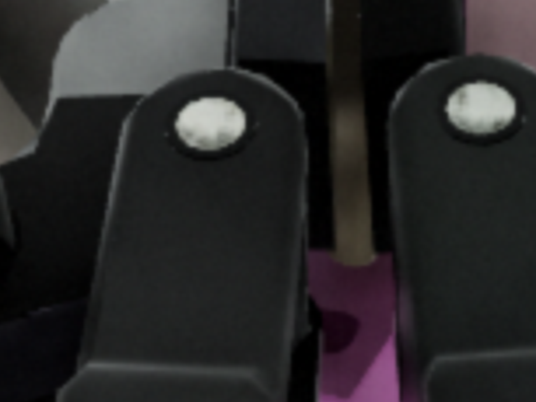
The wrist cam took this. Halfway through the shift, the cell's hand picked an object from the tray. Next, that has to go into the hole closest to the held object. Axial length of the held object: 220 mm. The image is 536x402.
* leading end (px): (353, 247)
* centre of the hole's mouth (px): (325, 331)
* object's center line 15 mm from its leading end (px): (351, 130)
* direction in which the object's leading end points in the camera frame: [-0.01, 0.72, 0.69]
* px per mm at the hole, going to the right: 12.1
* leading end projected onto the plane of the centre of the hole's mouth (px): (355, 258)

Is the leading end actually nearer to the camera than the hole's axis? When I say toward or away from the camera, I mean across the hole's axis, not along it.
no

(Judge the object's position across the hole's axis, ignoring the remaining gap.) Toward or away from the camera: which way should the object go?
Toward the camera

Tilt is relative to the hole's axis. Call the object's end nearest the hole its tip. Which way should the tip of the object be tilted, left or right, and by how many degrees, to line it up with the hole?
Right, 3.7 degrees

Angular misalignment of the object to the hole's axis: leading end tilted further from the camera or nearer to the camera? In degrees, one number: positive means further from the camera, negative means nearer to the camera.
12.8

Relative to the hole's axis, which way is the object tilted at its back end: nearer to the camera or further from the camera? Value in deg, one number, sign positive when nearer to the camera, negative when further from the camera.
12.8
